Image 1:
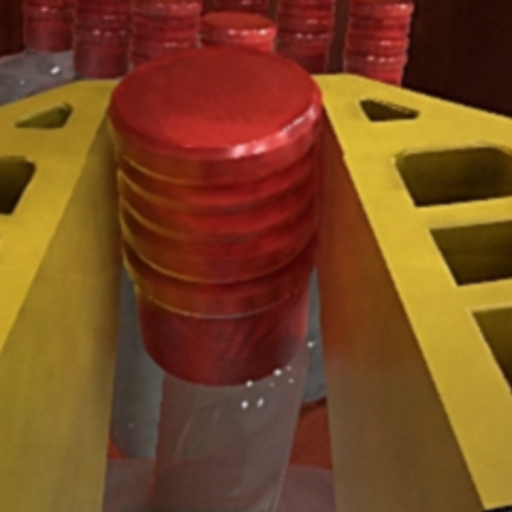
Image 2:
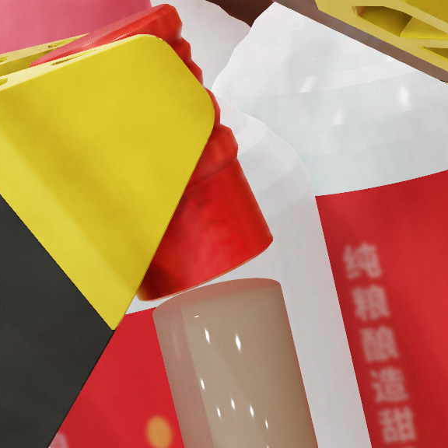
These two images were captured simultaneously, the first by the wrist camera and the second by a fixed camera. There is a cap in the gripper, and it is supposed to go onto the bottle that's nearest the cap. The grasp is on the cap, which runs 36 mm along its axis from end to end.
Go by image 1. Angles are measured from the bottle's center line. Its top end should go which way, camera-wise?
Away from the camera.

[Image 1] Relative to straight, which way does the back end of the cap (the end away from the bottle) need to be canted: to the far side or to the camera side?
Far side

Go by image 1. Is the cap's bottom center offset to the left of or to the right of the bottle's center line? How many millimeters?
2.2 mm left

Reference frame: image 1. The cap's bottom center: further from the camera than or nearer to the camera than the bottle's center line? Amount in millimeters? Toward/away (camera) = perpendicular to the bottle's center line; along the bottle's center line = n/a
0.5 mm nearer

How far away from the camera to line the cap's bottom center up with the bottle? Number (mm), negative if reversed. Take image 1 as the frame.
0.5

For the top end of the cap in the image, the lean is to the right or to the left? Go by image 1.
left

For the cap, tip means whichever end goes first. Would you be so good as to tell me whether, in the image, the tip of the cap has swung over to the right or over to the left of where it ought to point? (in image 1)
It has swung 6° over to the right.

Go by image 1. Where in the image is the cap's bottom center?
x=223, y=328

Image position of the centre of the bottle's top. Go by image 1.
x=238, y=349

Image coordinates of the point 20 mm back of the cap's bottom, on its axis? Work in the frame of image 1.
x=219, y=212

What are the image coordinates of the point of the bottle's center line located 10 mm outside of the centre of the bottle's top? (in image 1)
x=247, y=289

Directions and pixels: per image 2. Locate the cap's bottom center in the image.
x=207, y=272

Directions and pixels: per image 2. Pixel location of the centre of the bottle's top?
x=216, y=300

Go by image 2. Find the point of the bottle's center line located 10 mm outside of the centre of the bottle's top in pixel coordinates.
x=200, y=232

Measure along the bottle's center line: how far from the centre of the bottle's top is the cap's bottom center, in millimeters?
3.6 mm

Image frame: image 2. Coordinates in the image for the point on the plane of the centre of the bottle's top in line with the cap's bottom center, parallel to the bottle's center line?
x=213, y=296

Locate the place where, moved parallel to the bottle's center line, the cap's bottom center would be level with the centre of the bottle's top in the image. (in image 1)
x=221, y=350
